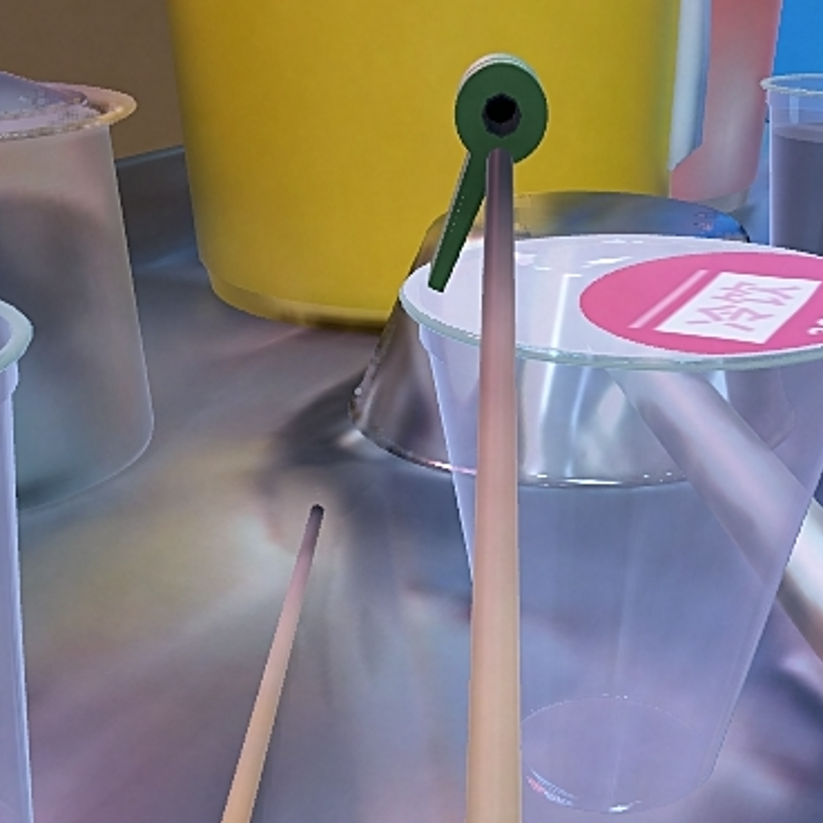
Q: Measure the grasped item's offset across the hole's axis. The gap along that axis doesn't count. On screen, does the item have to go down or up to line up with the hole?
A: Up

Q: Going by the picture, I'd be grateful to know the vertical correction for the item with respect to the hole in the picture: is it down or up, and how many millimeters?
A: Up, 5.5 mm

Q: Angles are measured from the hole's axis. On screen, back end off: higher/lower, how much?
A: Lower, 20°

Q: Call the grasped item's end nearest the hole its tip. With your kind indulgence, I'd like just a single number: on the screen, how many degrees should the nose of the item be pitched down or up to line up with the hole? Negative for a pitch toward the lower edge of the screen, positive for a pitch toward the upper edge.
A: -20°

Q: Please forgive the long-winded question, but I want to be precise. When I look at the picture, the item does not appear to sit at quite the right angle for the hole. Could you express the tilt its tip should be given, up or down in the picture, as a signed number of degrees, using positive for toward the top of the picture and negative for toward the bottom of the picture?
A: -20°
